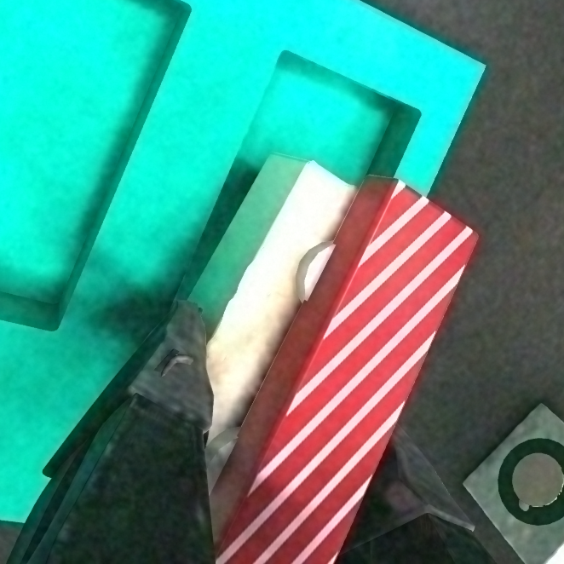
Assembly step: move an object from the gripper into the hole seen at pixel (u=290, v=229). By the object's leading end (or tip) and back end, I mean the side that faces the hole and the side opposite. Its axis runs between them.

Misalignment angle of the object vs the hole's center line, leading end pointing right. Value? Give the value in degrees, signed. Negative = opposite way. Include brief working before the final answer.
Leading end at (252, 337)
30 mm back along its center line: (320, 389)
If it were straight, that would be at (299, 427)
The difference has a component of 22.2 px right
At about 5.71 px/mm, that's 22.2 / 5.71 = 3.9 mm
Its back end leans asin(3.9 / 30) = 7° that way, so its leading end points left
=> -7

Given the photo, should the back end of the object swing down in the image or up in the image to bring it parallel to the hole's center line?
Down

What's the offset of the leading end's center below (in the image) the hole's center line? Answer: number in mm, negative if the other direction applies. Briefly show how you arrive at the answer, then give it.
Leading end at (252, 337), hole at (290, 229)
Gap along the axis ≈ 11.1 mm
Pushed straight in, it lands at (239, 312)
Its miss has a component of 75.6 px down in the image
Scale that way ≈ 4.09 px/mm
Offset = 75.6 / 4.09 = 18.5 mm
=> 18.5

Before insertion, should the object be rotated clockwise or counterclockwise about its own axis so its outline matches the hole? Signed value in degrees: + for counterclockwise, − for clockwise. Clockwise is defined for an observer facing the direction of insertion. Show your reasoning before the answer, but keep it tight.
Across its leading end, its midline runs from (166, 501) to (329, 190)
Matched to the hole, that would run from (196, 509) to (304, 177)
So it's rolled about 11° clockwise
=> 11

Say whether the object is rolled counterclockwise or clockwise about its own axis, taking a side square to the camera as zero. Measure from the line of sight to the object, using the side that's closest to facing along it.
Counterclockwise
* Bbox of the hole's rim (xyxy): [149, 47, 423, 389]
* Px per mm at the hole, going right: 4.2
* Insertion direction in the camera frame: [-0.31, -0.20, 0.93]
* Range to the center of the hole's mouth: 14.7 cm
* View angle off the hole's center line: 28°
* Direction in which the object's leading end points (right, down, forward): [-0.43, 0.00, 0.90]
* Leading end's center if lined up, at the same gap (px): (307, 247)
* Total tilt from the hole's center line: 13°
